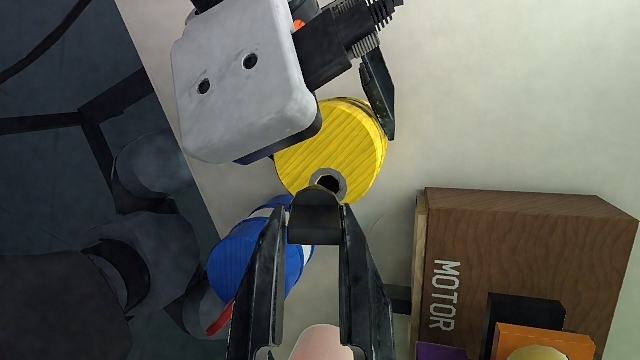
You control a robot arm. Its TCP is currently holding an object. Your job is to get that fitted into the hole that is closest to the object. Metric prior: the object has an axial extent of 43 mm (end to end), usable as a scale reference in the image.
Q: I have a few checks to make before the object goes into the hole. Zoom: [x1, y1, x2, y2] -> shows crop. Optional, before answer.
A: [260, 150, 360, 250]
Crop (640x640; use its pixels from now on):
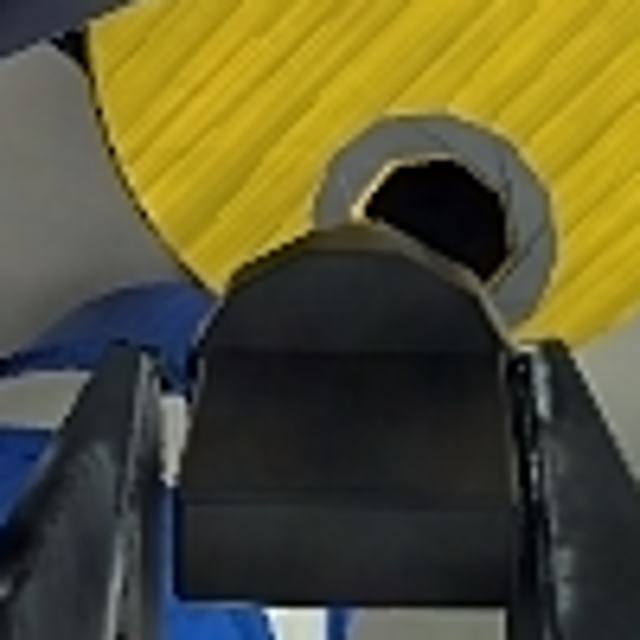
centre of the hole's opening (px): (433, 234)
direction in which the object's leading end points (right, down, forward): [0.01, -0.33, 0.94]

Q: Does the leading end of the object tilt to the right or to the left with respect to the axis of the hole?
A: left

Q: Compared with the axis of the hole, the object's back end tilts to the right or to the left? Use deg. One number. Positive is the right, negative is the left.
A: 14

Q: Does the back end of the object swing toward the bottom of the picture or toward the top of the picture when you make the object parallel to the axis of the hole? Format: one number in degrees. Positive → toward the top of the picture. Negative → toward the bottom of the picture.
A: 3
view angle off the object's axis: 22 degrees
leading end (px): (358, 276)
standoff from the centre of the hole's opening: 24.0 mm

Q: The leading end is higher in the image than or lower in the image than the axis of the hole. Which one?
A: higher
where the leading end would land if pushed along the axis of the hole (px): (430, 190)
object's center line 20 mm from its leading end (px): (353, 386)
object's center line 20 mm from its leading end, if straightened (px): (280, 369)
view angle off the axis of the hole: 22 degrees
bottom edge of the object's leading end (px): (358, 338)
